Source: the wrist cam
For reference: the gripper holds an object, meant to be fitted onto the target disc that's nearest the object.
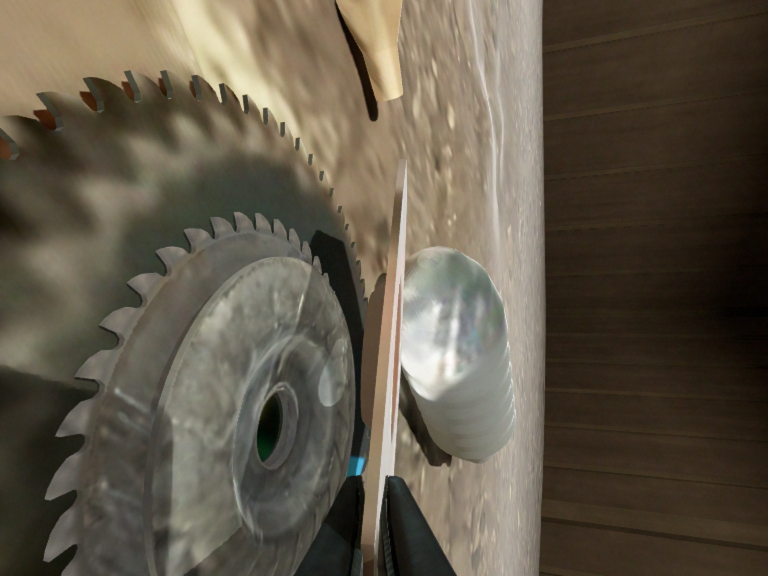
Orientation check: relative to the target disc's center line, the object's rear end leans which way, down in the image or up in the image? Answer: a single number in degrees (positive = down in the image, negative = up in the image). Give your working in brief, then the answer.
Leading end at [368, 355]
10 mm back along its center line: [402, 357]
If it were straight, that would be at [400, 356]
The difference has a component of 0.5 px down in the image
At about 3.42 px/mm, that's 0.5 / 3.42 = 0.1 mm
Its rear end leans asin(0.1 / 10) = 1° that way, so its leading end points up in the image
Answer: 1
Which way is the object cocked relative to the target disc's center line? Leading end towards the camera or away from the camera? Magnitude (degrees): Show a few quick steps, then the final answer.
If it were straight, the object would be seen about 70° from end-on
It's seen about 85° from end-on
Its rear end leans 85 - 70 = 15° away from the camera, so its leading end points towards the camera
Answer: 15° towards
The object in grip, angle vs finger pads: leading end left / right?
left
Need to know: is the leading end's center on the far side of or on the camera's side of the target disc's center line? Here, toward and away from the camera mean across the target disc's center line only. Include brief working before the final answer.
Leading end at [368, 355], target disc at [293, 419]
Gap along the axis ≈ 13.8 mm
Pushed straight on, it lands at [327, 354]
Its miss has a component of 27.9 px away from the camera
Scale that way ≈ 1.63 px/mm
Offset = 27.9 / 1.63 = 17.1 mm
Answer: far side
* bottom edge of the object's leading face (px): [363, 426]
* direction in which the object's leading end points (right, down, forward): [-1.00, -0.05, 0.07]
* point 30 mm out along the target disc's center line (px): [402, 428]
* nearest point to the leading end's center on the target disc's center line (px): [341, 423]
